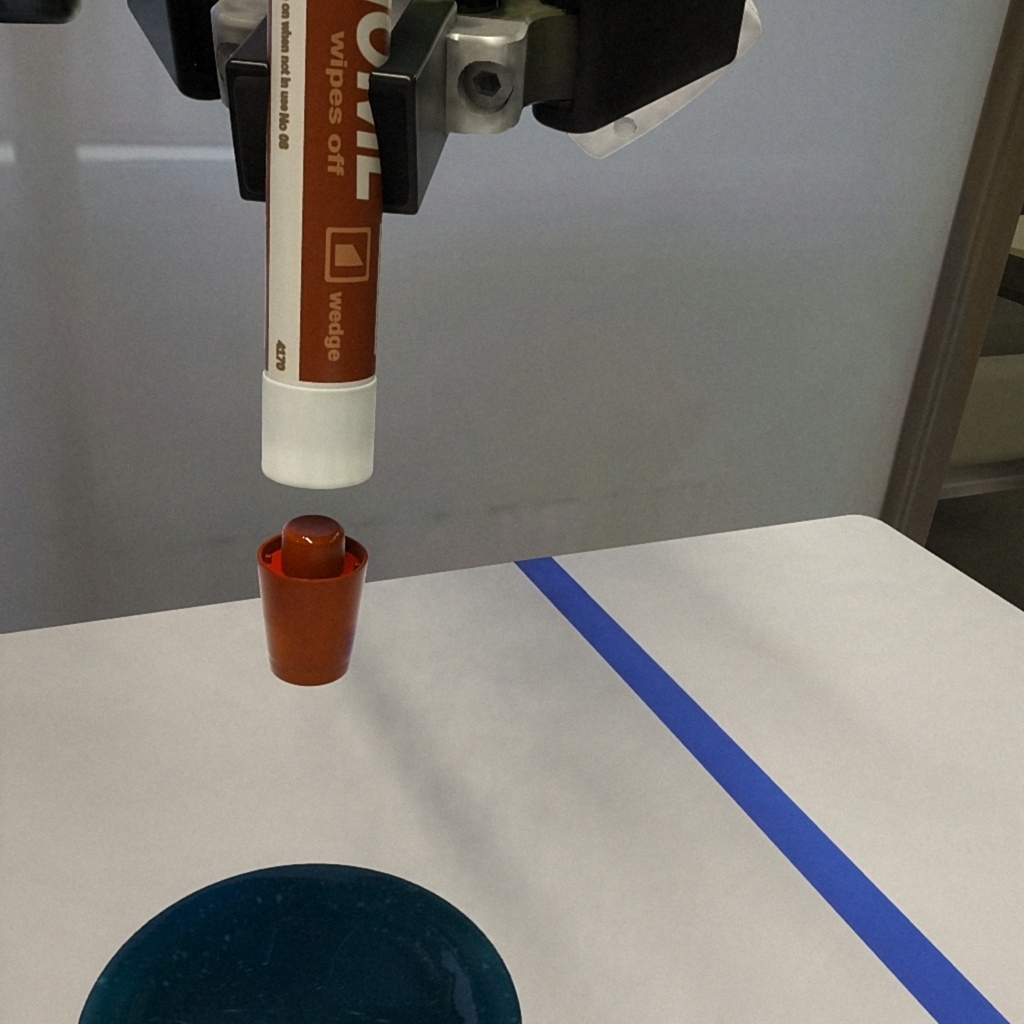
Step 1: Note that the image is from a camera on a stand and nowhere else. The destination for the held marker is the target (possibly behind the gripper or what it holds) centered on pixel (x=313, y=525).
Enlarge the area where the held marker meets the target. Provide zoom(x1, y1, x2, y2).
zoom(110, 220, 480, 590)
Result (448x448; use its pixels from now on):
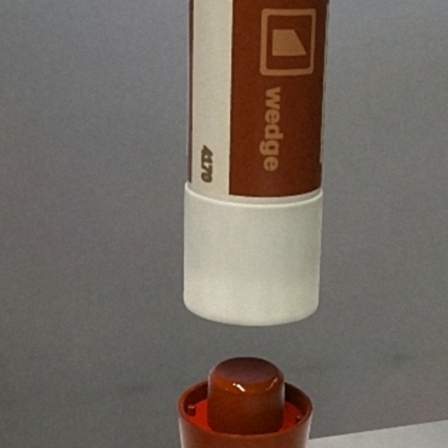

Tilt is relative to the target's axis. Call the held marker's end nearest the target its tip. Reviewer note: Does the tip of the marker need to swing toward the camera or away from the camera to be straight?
The tip needs to swing 4.8° away from the camera.

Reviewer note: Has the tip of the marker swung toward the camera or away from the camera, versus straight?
The tip has swung 4.8° toward the camera.
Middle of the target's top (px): (246, 370)
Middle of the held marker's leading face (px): (251, 303)
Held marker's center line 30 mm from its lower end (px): (257, 85)
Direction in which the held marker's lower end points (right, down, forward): [-0.09, 0.93, 0.36]
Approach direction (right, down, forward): [-0.10, 0.90, 0.43]
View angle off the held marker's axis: 70.5°

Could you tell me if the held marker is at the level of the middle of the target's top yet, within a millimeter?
No
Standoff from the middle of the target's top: 10.2 mm
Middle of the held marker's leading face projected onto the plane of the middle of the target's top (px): (249, 370)
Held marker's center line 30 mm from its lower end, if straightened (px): (257, 89)
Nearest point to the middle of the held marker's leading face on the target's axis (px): (248, 303)
